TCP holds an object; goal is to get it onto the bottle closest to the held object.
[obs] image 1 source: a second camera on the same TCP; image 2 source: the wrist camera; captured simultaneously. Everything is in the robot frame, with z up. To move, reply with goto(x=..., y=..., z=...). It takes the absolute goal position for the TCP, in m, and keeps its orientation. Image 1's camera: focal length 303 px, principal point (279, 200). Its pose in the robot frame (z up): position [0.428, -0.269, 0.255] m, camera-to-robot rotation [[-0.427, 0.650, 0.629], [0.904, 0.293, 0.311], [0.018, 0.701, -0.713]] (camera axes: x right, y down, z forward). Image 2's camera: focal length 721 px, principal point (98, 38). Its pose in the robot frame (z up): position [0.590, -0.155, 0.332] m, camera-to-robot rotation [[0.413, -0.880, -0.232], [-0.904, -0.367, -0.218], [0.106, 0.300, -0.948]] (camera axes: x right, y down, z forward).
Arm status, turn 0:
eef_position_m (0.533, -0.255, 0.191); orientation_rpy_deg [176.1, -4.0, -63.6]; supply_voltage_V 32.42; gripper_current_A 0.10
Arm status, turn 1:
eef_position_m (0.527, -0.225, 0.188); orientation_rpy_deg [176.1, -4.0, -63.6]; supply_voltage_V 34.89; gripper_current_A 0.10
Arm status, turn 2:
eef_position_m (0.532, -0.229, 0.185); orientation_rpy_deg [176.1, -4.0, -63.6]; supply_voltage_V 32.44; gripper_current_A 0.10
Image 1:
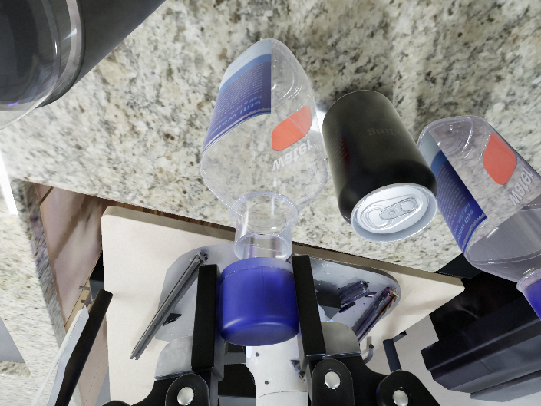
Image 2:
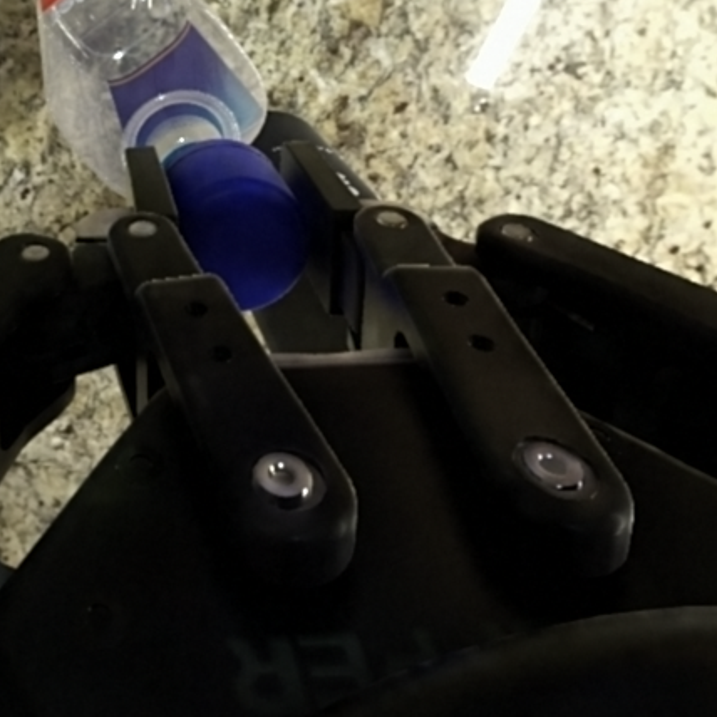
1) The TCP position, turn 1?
(0.527, -0.225, 0.188)

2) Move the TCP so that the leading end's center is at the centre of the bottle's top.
goto(x=0.530, y=-0.228, z=0.173)
